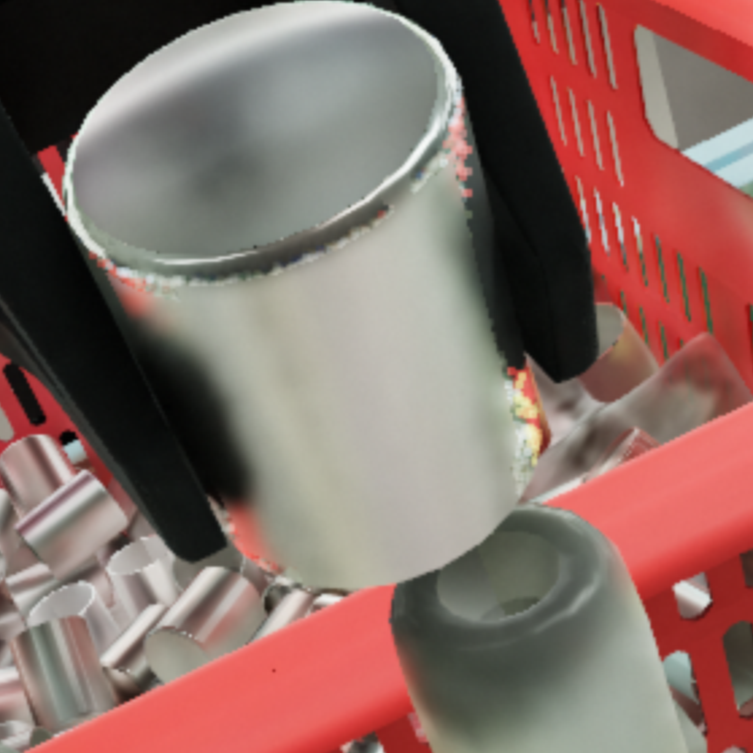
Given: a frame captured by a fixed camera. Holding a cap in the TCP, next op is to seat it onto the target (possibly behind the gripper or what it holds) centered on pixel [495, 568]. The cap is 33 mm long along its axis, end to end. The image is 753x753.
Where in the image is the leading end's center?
(371, 448)
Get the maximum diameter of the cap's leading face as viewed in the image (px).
339
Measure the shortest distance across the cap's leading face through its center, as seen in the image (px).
253
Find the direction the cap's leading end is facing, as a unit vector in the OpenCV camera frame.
[0.30, 0.63, 0.72]
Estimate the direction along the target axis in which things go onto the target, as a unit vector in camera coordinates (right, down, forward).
[0.36, 0.77, 0.53]
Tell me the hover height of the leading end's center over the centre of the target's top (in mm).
15.5
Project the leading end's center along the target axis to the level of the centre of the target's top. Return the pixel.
(429, 594)
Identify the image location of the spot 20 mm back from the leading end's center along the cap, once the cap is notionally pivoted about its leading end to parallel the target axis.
(281, 227)
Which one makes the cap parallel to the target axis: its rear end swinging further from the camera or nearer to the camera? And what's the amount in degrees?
14° further
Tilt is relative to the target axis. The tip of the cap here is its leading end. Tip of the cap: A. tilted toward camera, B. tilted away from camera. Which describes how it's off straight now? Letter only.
B
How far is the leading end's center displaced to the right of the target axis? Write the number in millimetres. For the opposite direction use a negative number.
-5.7
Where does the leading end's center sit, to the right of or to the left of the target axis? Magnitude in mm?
5.7 mm left
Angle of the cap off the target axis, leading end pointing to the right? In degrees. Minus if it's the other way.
-1
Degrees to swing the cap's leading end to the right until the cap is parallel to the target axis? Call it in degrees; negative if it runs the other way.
1
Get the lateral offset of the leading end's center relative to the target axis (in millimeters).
5.7
